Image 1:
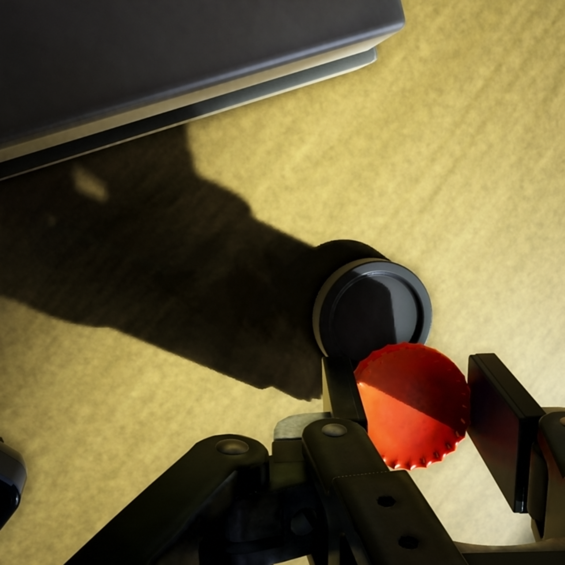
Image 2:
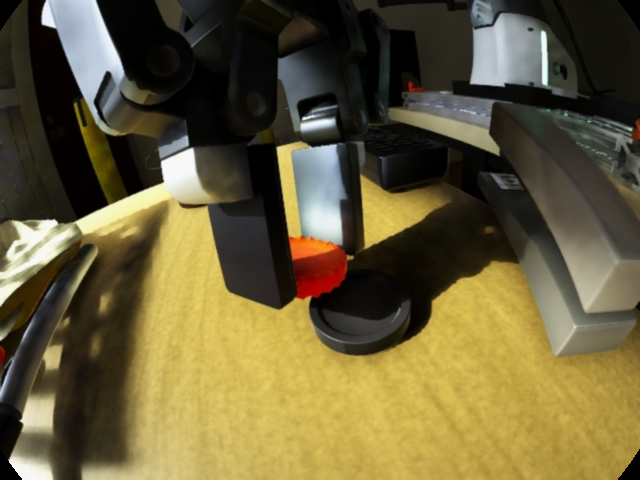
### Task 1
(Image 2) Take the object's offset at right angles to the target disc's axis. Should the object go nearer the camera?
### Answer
Yes

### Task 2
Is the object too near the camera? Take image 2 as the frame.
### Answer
No

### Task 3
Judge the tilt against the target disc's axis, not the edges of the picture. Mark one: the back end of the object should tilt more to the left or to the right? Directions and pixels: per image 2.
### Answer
left

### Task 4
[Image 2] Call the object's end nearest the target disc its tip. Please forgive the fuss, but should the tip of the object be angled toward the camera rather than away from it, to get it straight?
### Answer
No

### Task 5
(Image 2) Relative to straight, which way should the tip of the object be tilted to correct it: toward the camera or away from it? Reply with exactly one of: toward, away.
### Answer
away

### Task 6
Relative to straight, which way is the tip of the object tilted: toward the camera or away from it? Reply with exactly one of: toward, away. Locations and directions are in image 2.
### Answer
toward

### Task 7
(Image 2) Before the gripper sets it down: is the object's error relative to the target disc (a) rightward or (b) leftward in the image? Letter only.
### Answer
b
